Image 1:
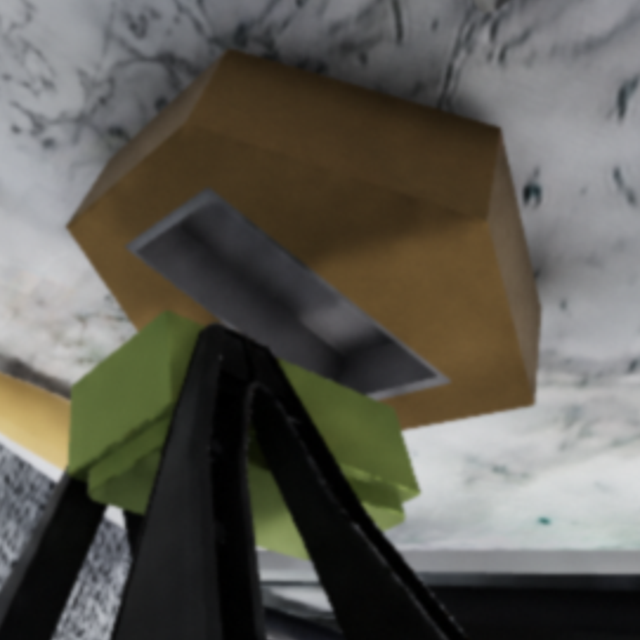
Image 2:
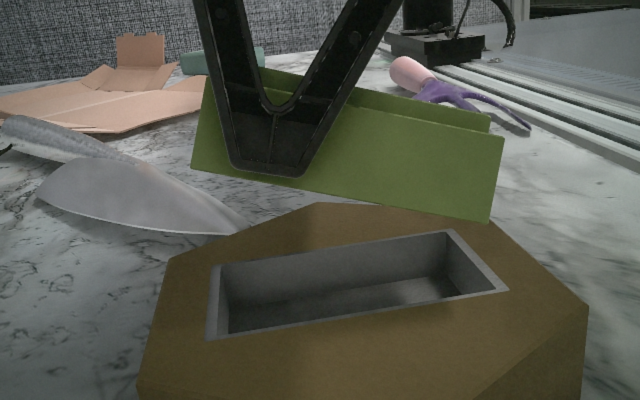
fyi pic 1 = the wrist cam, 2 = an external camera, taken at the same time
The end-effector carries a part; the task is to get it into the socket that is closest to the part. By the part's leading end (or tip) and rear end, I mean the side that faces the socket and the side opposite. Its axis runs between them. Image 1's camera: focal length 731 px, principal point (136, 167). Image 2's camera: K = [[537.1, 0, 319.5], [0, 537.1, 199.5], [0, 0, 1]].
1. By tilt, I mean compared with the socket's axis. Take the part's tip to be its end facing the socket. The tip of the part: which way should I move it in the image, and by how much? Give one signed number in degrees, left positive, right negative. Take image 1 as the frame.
-25.0°

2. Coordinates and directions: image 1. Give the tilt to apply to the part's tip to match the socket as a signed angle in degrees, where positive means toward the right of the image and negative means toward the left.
+25.0°

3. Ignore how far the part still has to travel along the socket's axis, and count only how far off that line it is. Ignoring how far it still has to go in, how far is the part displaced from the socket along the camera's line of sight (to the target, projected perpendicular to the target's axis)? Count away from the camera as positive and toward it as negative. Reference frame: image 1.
+1 mm

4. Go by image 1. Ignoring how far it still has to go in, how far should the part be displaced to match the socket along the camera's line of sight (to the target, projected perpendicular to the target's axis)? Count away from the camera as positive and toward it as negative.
-1 mm

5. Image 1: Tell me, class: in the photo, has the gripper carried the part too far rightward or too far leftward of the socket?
It has carried it too far leftward.

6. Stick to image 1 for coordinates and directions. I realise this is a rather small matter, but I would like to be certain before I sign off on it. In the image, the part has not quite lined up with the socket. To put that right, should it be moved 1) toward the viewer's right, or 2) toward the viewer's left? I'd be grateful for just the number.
1

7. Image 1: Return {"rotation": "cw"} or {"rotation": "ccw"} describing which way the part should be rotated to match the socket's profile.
{"rotation": "ccw"}

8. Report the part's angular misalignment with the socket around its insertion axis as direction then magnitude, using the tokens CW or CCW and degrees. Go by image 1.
CW 3.5

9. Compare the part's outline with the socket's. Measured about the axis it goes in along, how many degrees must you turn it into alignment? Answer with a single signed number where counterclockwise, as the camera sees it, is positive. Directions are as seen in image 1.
+3.5 degrees

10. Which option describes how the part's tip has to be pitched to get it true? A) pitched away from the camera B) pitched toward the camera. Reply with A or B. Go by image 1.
B
